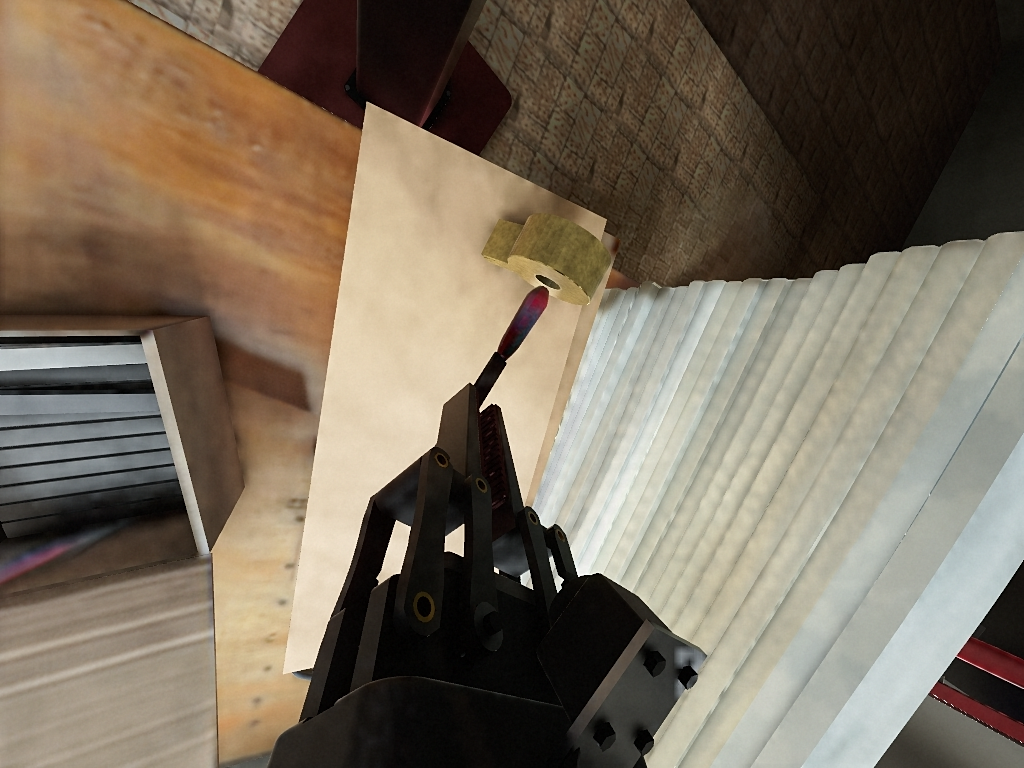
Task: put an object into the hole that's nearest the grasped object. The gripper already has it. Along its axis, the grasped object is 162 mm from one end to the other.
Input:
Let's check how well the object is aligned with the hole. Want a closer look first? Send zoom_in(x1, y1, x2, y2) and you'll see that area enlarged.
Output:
zoom_in(480, 260, 590, 370)
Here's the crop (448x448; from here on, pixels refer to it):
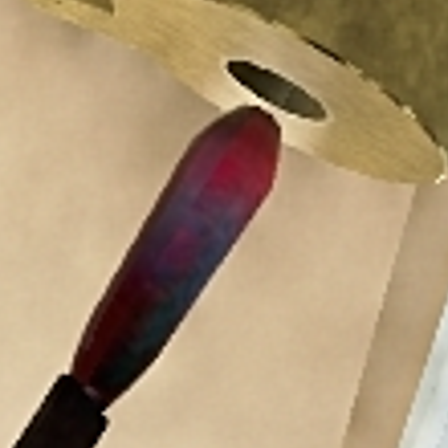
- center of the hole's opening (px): [276, 91]
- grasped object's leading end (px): [256, 124]
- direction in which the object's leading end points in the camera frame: [0.48, -0.81, 0.34]
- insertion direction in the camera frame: [0.47, -0.88, -0.06]
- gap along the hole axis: 7 mm
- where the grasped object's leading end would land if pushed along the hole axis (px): [274, 90]

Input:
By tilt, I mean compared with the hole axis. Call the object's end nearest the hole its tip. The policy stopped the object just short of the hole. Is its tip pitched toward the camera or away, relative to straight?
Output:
Its tip is pitched away from the camera.

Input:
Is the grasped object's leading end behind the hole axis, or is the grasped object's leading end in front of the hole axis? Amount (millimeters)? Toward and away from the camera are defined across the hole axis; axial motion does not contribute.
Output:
Hard to tell from this view: somewhere between 2 mm in front and 10 mm behind. I'd look again from closer, or from another side.

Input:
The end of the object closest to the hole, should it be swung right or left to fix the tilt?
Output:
It should be swung left.

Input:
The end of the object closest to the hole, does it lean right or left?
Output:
It leans right.
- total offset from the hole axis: 0 mm
